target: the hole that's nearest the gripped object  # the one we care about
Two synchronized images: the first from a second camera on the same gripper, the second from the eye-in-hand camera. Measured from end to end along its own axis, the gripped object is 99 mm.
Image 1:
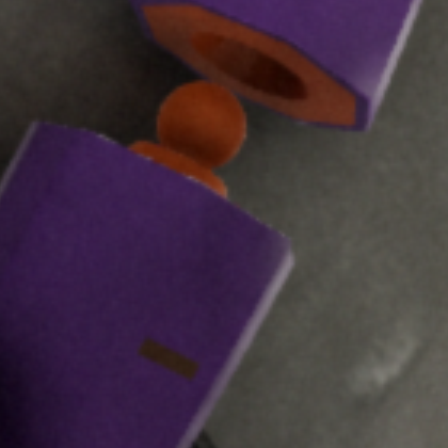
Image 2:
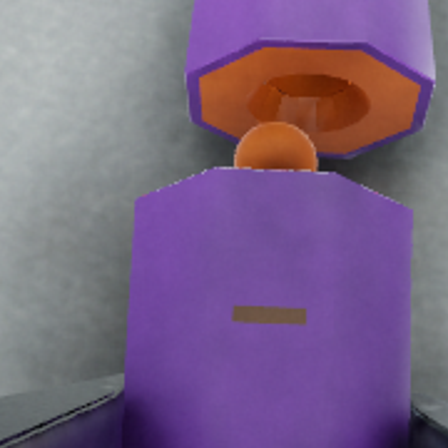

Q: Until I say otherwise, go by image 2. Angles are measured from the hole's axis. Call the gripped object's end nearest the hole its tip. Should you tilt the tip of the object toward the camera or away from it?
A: toward
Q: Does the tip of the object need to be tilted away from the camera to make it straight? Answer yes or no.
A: no
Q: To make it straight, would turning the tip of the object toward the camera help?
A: Yes
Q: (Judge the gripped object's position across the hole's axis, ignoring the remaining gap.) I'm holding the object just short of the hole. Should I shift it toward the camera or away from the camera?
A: I should shift it away from the camera.
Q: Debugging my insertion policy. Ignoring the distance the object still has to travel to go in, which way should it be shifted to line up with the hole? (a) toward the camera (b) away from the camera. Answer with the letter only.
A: b
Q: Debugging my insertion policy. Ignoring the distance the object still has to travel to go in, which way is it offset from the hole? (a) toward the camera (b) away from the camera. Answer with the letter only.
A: a
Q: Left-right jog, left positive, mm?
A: -4 mm
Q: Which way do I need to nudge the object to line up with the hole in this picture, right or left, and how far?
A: Right, 4 mm
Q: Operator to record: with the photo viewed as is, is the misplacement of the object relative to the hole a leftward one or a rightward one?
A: Leftward
